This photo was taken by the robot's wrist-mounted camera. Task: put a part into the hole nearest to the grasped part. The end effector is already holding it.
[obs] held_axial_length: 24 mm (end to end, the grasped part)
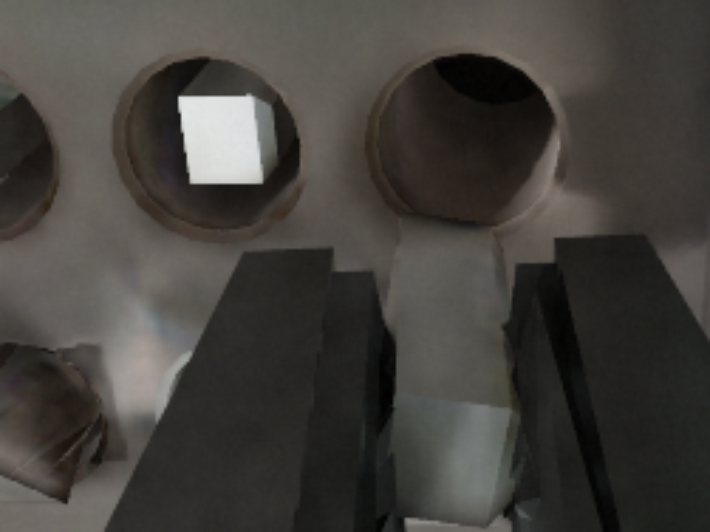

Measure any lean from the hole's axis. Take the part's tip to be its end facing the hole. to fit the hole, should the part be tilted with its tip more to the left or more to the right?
right
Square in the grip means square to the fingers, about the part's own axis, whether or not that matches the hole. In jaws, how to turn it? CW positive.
-12°
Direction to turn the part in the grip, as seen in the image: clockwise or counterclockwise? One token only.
counterclockwise
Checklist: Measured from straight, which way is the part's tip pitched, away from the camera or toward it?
The tip is pitched 4° away from the camera.
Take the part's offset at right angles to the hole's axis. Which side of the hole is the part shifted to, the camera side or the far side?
The far side, 2.8 mm.
